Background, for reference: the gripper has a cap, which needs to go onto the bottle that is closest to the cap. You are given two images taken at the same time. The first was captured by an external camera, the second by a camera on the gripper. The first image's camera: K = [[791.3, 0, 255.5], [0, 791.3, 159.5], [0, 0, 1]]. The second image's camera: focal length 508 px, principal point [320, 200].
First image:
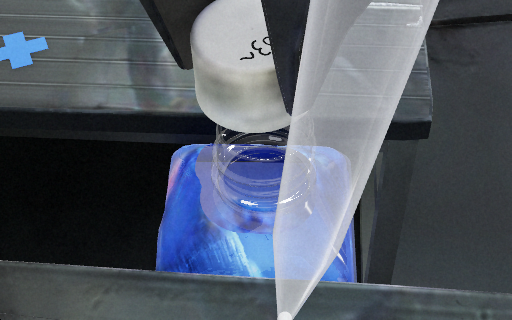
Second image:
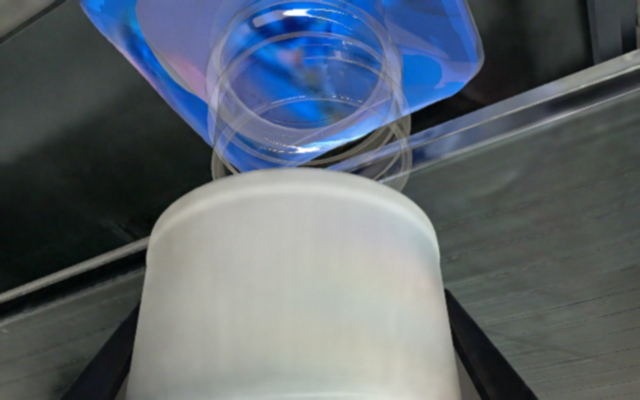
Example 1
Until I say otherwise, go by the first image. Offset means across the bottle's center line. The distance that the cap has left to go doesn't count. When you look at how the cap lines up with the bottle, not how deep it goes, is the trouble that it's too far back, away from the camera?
Yes

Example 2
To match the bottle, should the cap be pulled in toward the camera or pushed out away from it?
Pulled in

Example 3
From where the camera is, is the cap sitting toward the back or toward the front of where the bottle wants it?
back

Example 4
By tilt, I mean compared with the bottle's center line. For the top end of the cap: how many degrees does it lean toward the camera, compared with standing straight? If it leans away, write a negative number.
+4°

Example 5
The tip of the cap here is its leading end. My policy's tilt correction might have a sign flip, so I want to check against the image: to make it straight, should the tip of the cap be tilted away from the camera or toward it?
The tip should be tilted toward the camera.

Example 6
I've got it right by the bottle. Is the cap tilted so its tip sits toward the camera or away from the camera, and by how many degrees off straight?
Tip away from the camera, 4°

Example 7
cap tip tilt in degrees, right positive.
2

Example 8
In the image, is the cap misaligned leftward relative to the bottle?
Yes

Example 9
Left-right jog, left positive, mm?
-2.6 mm

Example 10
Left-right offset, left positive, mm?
2.6 mm
